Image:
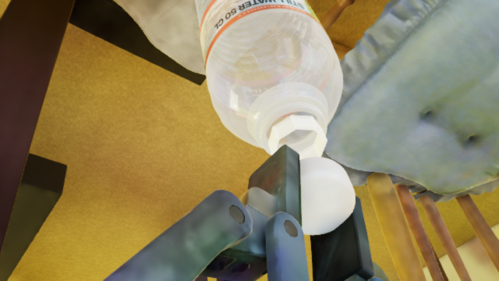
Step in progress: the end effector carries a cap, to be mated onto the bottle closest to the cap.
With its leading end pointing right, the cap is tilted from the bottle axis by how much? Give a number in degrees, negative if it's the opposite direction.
0
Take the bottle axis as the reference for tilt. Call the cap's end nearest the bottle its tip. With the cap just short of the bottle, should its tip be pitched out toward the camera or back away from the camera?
Out toward the camera
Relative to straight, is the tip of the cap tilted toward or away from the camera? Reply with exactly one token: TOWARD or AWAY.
AWAY
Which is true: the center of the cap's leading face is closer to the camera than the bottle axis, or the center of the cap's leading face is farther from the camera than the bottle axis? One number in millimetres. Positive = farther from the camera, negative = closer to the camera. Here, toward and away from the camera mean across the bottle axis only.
4.0
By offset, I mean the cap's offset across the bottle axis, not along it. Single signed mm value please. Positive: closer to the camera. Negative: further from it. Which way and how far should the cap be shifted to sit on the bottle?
4.0
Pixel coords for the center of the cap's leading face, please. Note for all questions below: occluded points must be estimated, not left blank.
(312, 189)
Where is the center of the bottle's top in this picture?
(299, 147)
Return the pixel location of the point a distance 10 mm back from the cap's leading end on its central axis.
(317, 204)
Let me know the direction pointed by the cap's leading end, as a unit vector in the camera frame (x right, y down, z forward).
[-0.07, -0.45, 0.89]
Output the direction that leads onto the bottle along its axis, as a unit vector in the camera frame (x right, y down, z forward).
[-0.16, -0.65, 0.74]
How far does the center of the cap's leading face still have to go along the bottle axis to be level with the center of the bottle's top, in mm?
18.8 mm
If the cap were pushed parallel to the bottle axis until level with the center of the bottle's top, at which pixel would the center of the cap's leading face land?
(299, 155)
